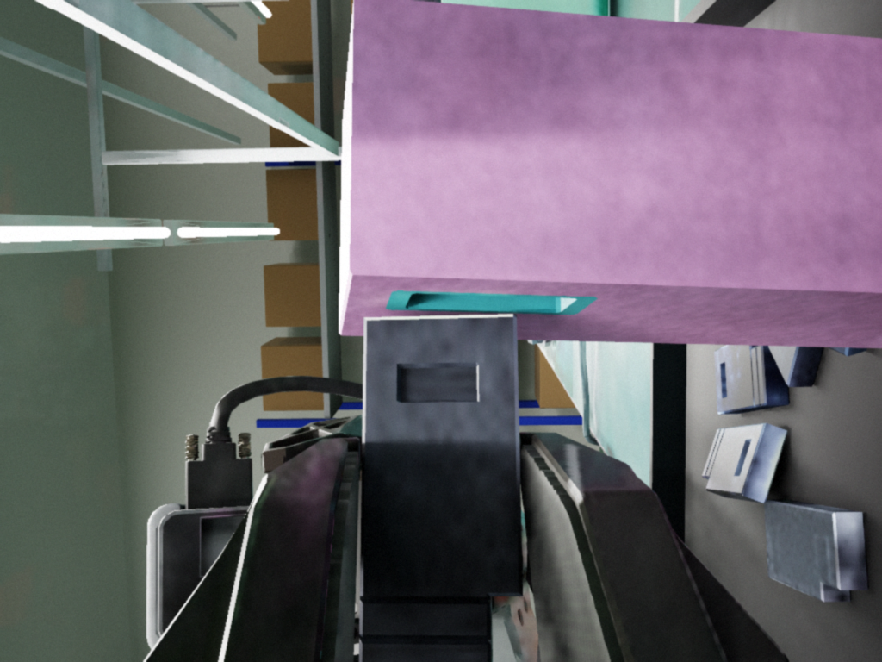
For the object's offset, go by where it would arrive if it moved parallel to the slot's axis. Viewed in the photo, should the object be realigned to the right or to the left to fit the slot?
Right
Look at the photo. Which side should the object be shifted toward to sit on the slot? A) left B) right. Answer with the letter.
B
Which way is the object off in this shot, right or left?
It's off to the left.
